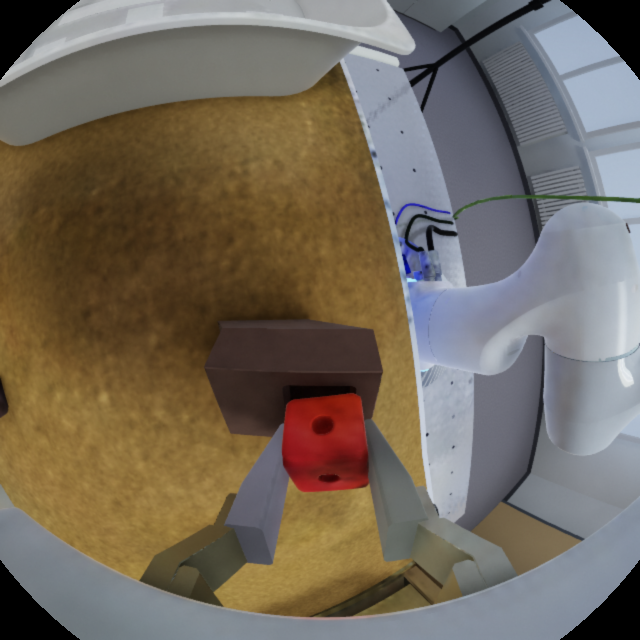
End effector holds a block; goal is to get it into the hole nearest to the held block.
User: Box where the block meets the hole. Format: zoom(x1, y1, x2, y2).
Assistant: zoom(220, 350, 400, 530)
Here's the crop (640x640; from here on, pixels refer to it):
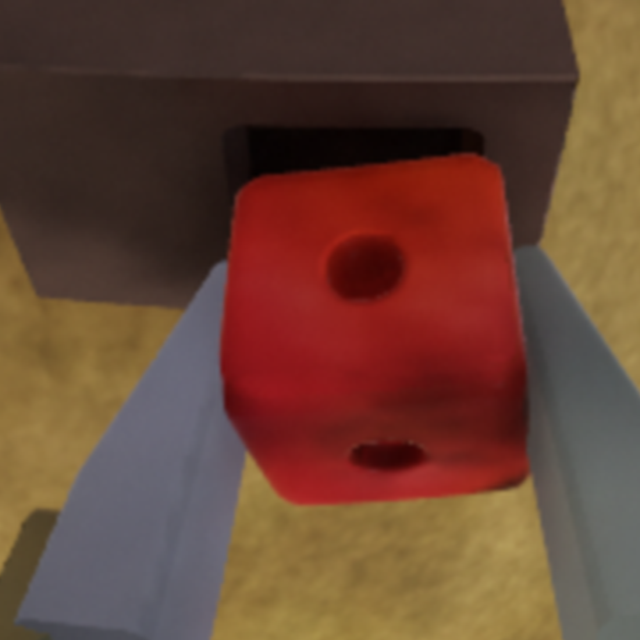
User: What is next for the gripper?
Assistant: Twist the block 9.7° clockwise, as seen from its back end. Shift the block 4.2 mm left. Then guide it straight in.
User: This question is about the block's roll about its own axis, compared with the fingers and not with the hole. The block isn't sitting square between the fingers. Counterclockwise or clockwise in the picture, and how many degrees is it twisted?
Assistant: Counterclockwise, 5.5°
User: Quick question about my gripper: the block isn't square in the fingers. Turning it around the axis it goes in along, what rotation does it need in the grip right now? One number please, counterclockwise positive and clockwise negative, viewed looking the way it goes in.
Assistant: -5.5°
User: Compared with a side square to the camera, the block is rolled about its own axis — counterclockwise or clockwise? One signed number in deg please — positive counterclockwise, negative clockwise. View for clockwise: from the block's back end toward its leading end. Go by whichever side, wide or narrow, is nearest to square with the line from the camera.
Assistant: 7.6
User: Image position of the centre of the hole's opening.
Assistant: [352, 208]
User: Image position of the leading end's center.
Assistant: [382, 234]
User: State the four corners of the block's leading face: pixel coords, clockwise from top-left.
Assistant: [236, 170], [494, 142], [509, 285], [290, 307]
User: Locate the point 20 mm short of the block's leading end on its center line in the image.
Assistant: [385, 359]
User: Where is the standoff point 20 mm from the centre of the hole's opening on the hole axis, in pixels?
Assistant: [350, 330]
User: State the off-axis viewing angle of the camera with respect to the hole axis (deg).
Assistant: 52.7
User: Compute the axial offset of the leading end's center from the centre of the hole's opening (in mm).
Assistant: 4.7
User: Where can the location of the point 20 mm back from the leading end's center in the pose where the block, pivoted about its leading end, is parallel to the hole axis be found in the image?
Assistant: [383, 361]
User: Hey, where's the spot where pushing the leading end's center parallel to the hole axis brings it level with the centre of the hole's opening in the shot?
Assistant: [382, 207]
